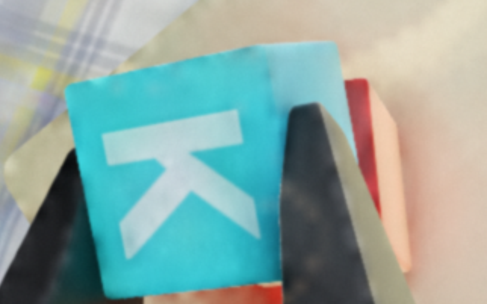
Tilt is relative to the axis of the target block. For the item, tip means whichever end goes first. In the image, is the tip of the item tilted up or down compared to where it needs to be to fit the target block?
up
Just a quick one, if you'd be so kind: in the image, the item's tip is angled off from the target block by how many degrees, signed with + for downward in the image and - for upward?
-20°
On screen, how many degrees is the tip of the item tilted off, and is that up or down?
20°, up
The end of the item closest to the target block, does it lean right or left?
It leans right.
